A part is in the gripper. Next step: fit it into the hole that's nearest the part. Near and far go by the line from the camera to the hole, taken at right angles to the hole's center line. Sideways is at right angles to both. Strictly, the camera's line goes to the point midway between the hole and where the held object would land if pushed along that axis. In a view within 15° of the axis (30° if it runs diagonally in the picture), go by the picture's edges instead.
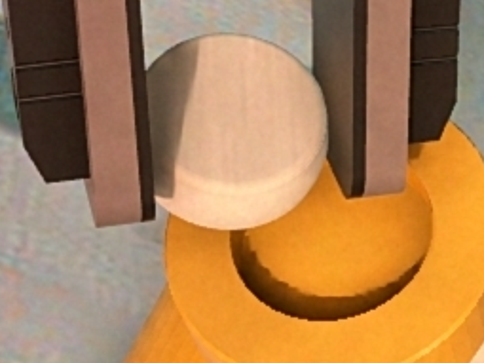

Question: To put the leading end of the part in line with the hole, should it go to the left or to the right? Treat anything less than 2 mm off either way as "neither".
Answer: right
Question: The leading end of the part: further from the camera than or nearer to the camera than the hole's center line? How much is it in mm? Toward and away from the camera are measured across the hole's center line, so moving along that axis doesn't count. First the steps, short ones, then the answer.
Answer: Leading end at (226, 152), hole at (331, 228)
Gap along the axis ≈ 5.6 mm
Pushed straight in, it lands at (235, 174)
Its miss has a component of 84.5 px further from the camera
Scale that way ≈ 6.79 px/mm
Offset = 84.5 / 6.79 = 12.4 mm
Answer: 12.4 mm further
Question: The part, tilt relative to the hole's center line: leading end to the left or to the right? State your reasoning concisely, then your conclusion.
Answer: Leading end at (226, 152)
10 mm back along its center line: (232, 108)
If it were straight, that would be at (208, 109)
The difference has a component of 22.4 px to the right
At about 8.38 px/mm, that's 22.4 / 8.38 = 2.7 mm
Its tail end leans asin(2.7 / 10) = 16° that way, so its leading end points to the left
Answer: left
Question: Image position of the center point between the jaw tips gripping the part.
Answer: (237, 125)
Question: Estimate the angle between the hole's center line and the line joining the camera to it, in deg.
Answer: 30
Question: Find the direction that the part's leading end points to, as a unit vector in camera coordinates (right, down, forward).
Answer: [-0.21, 0.51, 0.84]
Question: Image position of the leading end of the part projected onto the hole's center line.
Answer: (323, 206)
